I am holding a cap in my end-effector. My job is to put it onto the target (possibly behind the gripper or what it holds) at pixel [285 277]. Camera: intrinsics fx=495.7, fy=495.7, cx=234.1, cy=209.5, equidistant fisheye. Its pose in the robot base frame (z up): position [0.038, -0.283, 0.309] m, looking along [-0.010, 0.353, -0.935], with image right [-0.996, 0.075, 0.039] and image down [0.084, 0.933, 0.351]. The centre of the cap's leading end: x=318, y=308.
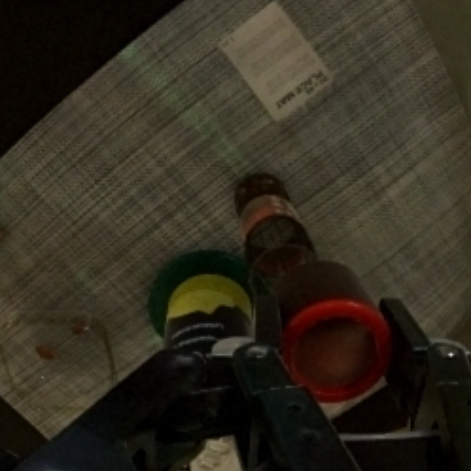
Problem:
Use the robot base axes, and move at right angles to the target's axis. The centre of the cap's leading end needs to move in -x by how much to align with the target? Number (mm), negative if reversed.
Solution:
-8.4
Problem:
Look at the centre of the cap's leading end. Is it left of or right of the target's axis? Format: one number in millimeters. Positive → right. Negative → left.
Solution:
9.0
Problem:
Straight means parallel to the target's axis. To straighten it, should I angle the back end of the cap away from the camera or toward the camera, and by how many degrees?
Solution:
Away from the camera, 7.6 degrees
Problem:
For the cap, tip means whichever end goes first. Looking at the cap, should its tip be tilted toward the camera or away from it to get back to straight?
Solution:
toward
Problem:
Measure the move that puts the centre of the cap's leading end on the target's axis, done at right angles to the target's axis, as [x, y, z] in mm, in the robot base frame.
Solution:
[8.4, 3.5, 0.0]
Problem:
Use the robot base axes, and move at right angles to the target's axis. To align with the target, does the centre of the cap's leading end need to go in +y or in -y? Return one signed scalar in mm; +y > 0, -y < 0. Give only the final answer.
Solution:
3.5
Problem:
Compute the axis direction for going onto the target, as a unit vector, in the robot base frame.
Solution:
[0.00, 0.00, -1.00]
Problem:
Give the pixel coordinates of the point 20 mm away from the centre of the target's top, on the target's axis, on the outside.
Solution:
x=292, y=301
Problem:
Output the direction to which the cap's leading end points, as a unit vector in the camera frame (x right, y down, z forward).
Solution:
[0.04, -0.24, 0.97]
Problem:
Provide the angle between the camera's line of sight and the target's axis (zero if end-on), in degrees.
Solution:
29.6 deg
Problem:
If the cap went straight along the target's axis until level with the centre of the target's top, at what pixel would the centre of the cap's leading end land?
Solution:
x=304, y=269
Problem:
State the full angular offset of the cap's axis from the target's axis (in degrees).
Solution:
7.9 deg
